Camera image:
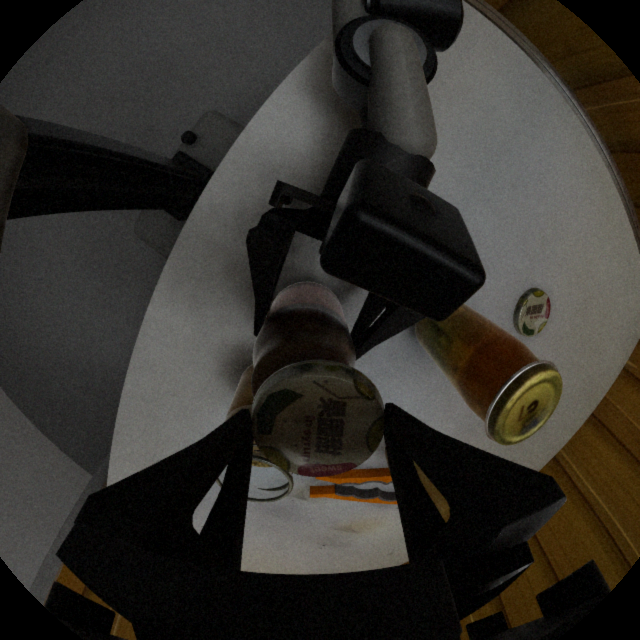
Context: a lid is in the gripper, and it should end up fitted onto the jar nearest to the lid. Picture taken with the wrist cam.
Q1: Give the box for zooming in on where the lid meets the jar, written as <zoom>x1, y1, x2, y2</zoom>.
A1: <zoom>170, 280, 410, 520</zoom>
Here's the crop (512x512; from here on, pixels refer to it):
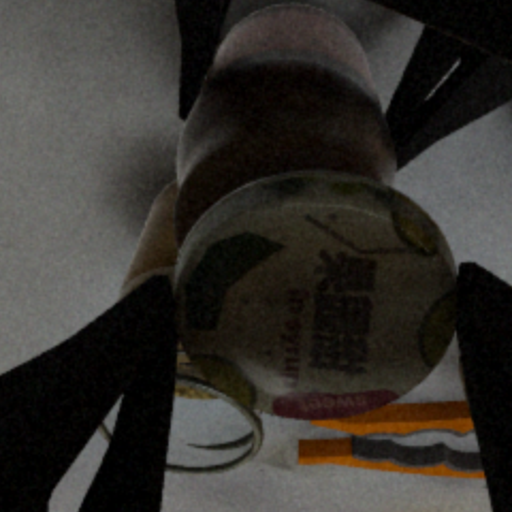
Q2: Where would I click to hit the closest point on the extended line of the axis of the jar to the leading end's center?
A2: x=280, y=296
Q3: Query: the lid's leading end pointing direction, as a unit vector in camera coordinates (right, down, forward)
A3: [-0.02, -0.24, 0.97]
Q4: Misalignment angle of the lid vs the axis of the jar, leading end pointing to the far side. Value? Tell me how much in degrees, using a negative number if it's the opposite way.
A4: 7
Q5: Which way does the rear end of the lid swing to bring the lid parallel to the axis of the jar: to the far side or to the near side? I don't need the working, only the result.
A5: Far side
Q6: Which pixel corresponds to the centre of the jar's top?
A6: x=282, y=244
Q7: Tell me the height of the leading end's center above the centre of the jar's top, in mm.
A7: 18.6 mm
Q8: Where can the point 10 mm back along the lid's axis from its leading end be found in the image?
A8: x=316, y=326
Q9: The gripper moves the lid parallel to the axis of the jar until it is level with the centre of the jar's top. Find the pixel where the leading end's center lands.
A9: x=313, y=245
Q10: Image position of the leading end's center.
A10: x=315, y=297
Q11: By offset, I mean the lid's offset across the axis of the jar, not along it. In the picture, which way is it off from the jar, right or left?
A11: right
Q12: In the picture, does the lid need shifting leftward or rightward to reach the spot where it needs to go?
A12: It needs shifting leftward.
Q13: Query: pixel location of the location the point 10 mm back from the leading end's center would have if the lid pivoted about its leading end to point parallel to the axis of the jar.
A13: x=316, y=330
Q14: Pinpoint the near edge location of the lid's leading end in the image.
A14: x=318, y=167
